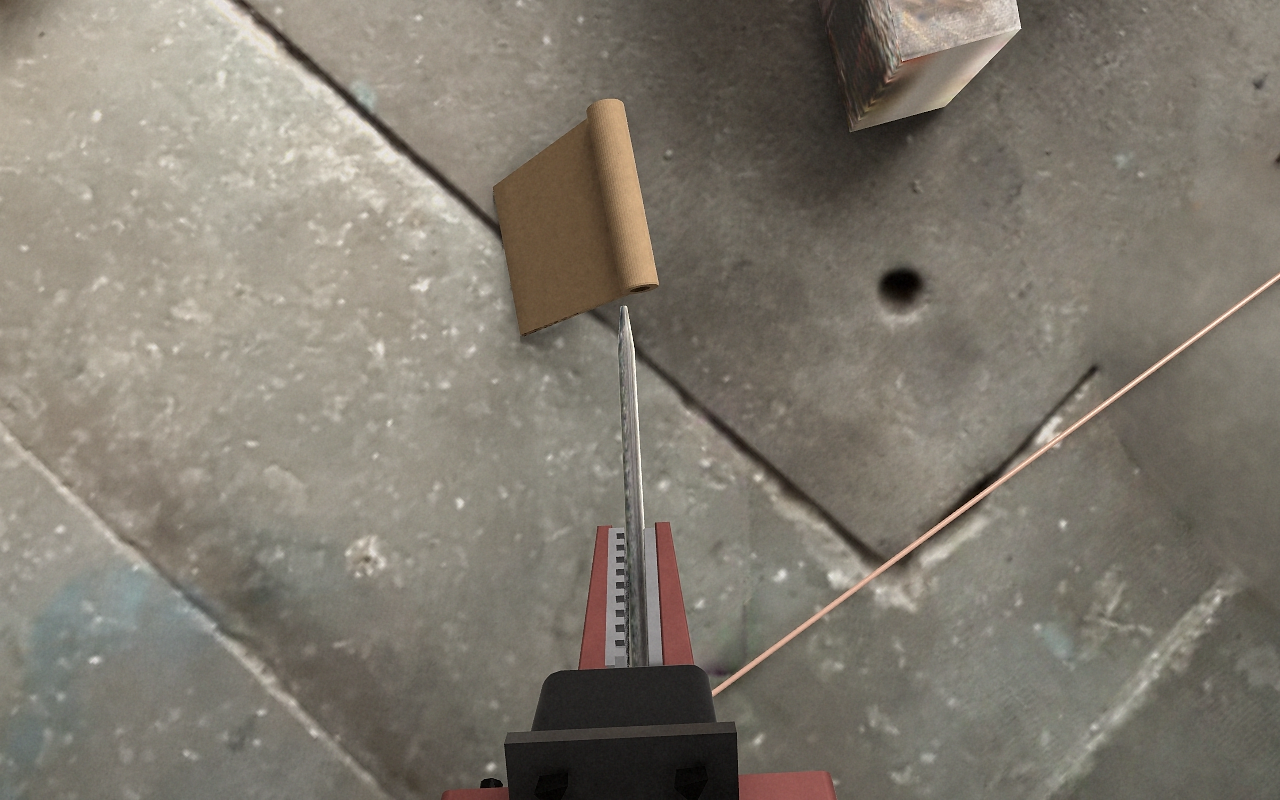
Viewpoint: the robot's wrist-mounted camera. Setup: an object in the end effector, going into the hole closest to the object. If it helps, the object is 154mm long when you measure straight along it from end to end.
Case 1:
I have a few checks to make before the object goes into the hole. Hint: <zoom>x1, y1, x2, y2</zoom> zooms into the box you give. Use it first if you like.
<zoom>540, 270, 680, 410</zoom>
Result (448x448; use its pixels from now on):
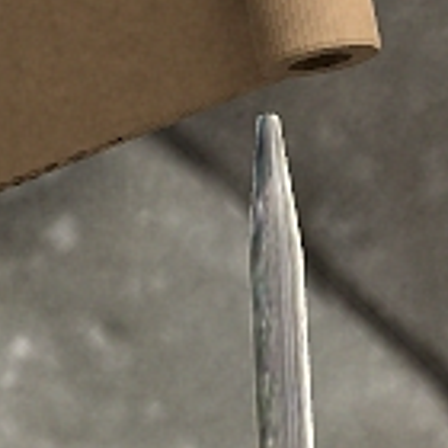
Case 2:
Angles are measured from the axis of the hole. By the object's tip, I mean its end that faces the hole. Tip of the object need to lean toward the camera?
Yes
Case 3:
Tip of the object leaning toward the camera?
No
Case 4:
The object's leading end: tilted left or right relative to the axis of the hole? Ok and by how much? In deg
7° right
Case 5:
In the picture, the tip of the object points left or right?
right
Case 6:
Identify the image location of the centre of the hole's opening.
[320, 61]
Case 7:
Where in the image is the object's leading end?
[268, 118]
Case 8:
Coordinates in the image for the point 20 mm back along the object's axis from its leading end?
[278, 313]
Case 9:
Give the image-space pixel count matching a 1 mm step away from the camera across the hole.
2.1
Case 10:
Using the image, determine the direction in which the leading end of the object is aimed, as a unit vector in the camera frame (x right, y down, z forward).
[-0.05, -0.96, 0.28]
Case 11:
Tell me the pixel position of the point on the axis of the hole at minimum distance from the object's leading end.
[329, 106]
